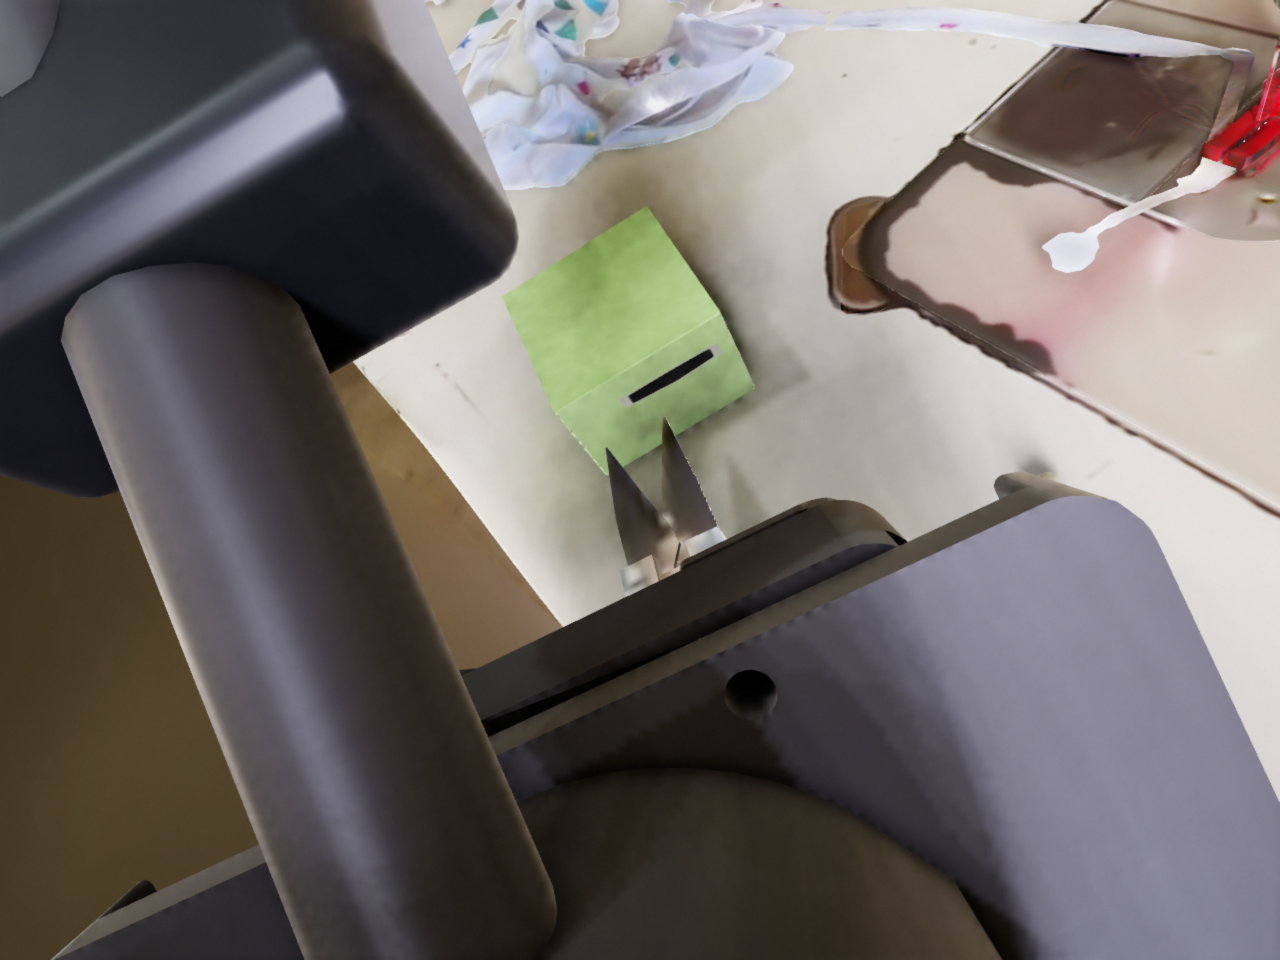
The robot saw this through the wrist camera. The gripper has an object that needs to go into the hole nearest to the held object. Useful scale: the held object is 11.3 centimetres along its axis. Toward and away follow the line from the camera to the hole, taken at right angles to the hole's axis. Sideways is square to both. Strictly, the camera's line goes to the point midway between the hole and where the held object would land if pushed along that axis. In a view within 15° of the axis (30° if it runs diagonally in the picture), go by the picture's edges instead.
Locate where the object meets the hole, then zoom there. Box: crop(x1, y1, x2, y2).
crop(420, 310, 770, 660)
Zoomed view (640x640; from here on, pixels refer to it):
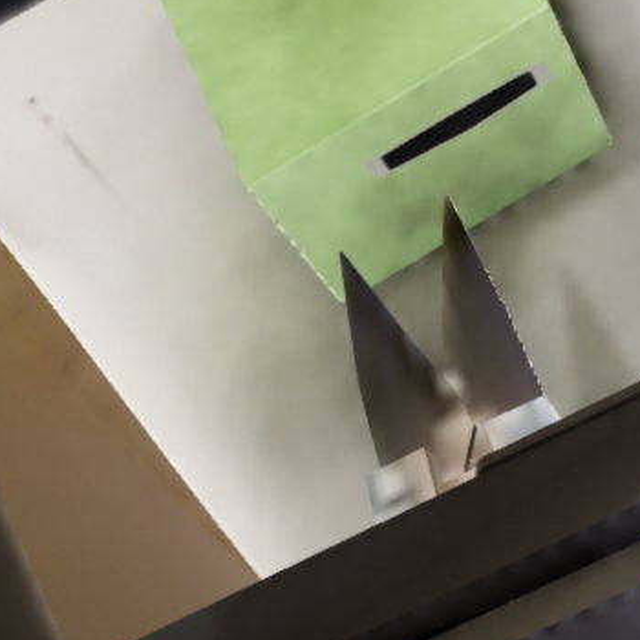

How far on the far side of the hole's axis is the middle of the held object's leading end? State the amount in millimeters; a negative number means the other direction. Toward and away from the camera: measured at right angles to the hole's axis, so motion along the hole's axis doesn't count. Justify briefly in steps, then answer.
Leading end at (393,222), hole at (459,122)
Gap along the axis ≈ 8.9 mm
Pushed straight in, it lands at (371,179)
Its miss has a component of 5.9 px further from the camera
Scale that way ≈ 4.8 px/mm
Offset = 5.9 / 4.8 = 1.2 mm
Final answer: 1.2

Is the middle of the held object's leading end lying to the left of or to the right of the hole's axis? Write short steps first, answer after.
Leading end at (393,222), hole at (459,122)
Gap along the axis ≈ 8.9 mm
Pushed straight in, it lands at (371,179)
Its miss has a component of 105.1 px to the left
Scale that way ≈ 7.22 px/mm
Offset = 105.1 / 7.22 = 14.6 mm
Final answer: left

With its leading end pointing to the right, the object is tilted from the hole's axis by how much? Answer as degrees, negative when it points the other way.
6

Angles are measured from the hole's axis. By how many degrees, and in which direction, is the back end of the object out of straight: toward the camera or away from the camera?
6°, toward the camera

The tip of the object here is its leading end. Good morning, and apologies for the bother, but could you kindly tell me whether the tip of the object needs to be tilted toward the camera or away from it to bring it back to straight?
Toward
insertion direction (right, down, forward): [-0.36, -0.71, 0.60]
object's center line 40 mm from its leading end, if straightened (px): (512,448)
